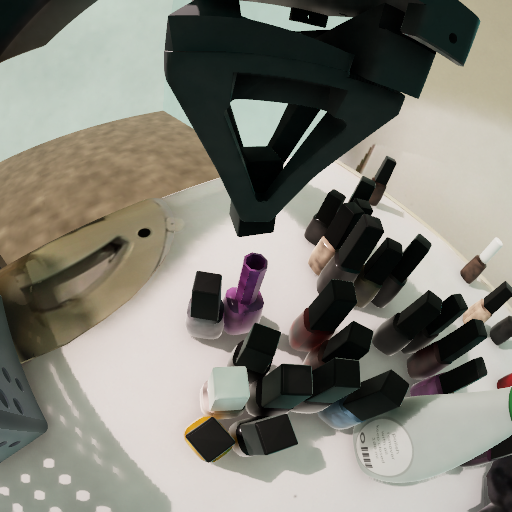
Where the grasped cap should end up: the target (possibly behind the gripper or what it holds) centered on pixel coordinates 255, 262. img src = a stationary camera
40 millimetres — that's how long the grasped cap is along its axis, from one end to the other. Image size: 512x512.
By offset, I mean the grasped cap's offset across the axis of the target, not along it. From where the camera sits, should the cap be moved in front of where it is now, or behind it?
in front
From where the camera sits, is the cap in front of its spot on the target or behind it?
behind
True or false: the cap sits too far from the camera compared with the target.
True
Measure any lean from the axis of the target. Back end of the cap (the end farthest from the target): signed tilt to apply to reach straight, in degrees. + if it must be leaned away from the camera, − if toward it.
2°
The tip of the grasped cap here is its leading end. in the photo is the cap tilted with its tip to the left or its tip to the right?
right
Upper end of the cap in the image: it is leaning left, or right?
left
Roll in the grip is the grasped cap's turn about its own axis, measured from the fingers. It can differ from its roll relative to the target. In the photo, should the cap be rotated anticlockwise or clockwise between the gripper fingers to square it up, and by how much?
It should be rotated 10° clockwise between the fingers.
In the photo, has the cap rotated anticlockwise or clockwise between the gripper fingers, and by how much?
It has rotated 10° anticlockwise between the fingers.
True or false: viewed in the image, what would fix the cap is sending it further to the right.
True
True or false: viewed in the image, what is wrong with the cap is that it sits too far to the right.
False
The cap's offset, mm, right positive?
-8.3 mm
